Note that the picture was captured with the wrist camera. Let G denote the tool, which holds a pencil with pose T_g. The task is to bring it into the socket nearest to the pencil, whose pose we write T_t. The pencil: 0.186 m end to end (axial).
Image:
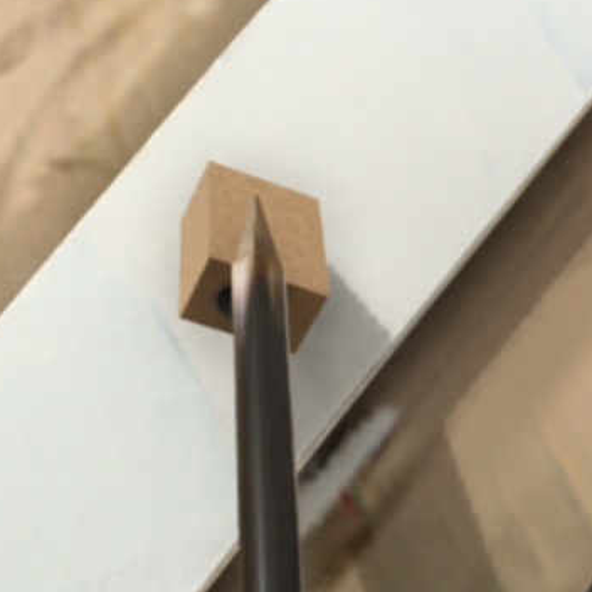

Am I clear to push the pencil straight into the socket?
No. Tilt the pencil's rear end 10.9° toward the viewer, pivoting on its leading end. Move the pencil 3.3 mm to the left and 19.7 mm away from the viewer. Then push it straight in.
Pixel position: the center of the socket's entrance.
(239, 301)
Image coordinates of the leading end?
(255, 196)
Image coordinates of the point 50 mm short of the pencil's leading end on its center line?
(266, 478)
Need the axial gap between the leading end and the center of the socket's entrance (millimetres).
0.3 mm
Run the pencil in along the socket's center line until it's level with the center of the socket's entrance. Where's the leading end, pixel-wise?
(255, 195)
